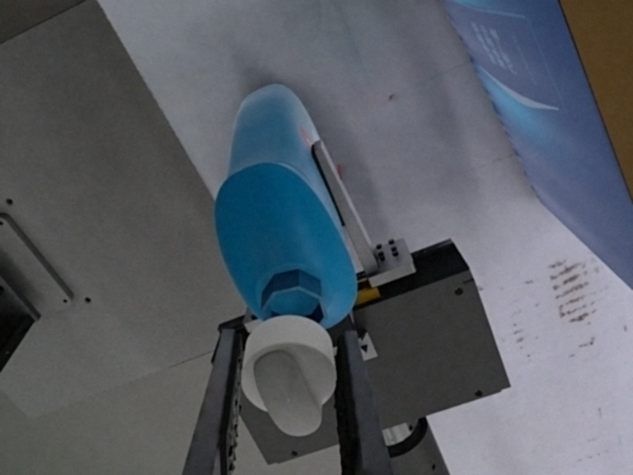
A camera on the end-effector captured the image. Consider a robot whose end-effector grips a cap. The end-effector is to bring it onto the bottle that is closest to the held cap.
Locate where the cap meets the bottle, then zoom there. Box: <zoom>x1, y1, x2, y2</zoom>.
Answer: <zoom>200, 250, 380, 430</zoom>
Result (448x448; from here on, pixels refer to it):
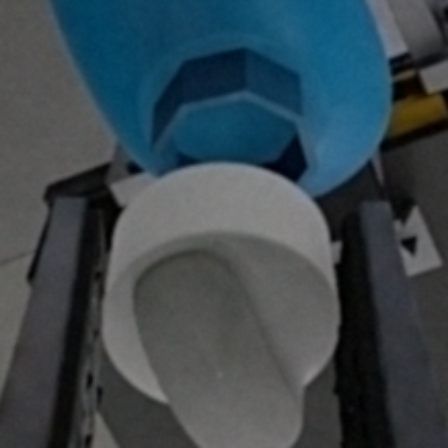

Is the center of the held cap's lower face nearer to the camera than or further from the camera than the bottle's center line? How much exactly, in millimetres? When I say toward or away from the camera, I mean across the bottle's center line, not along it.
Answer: Further, 2 mm

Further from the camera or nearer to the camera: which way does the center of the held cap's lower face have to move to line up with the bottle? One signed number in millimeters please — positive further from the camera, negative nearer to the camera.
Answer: -2

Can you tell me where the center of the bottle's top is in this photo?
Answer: (234, 160)

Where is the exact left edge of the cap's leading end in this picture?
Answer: (113, 252)

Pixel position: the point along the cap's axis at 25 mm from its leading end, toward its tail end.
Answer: (220, 379)

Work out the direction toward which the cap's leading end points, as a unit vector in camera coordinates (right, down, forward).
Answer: [-0.04, -0.48, 0.88]

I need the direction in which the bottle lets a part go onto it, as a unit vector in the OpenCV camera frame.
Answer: [-0.05, -0.48, 0.87]

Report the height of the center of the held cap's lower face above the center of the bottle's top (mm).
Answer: 19 mm

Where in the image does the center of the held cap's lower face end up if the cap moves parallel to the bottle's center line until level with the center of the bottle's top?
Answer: (221, 168)
